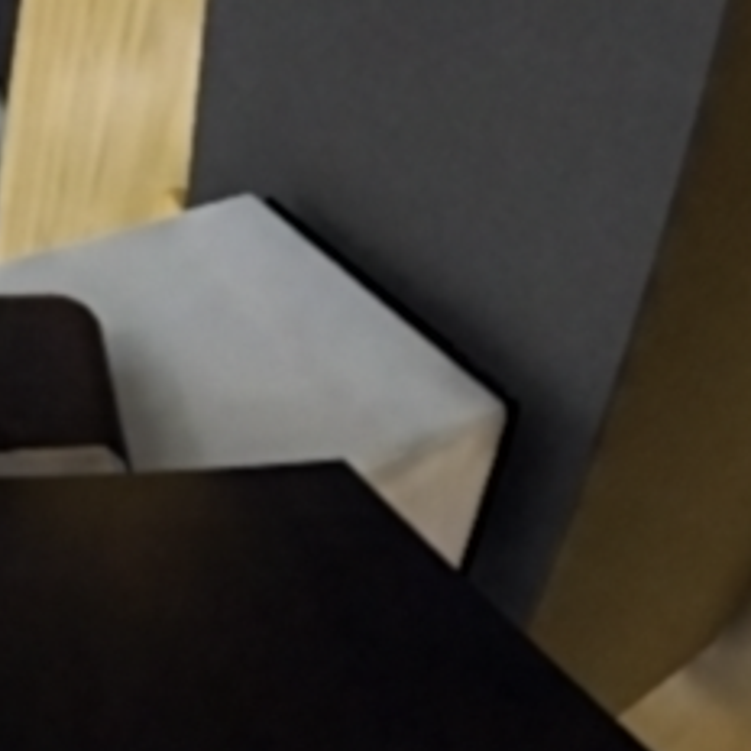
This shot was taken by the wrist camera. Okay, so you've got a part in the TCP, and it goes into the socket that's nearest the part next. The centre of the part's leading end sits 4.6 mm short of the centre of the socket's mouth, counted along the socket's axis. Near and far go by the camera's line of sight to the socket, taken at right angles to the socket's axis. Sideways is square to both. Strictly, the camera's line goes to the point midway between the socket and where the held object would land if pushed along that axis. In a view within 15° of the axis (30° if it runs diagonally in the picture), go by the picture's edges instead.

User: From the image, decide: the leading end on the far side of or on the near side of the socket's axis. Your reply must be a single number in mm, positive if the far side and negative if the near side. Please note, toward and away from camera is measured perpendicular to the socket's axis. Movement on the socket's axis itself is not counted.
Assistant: -5

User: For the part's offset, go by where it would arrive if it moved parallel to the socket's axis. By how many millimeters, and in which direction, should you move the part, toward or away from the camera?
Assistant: 5 mm away from the camera

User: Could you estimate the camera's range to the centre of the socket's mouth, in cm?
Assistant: 12.6 cm

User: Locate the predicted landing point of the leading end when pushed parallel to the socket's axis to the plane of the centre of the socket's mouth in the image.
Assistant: (377, 415)

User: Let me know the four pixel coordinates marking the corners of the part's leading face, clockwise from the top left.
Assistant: (250, 187), (513, 405), (427, 667), (216, 446)

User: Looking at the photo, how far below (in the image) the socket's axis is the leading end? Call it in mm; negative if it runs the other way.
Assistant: 0

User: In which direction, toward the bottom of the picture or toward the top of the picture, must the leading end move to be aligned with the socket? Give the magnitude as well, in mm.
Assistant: 0 mm

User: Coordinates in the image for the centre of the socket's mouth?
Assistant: (353, 427)

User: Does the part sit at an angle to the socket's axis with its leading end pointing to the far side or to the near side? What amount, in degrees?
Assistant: 0 deg

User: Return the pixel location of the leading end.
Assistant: (340, 431)

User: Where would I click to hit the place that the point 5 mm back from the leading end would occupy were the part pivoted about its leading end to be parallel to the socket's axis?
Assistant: (297, 450)

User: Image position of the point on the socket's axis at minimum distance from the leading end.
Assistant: (316, 444)
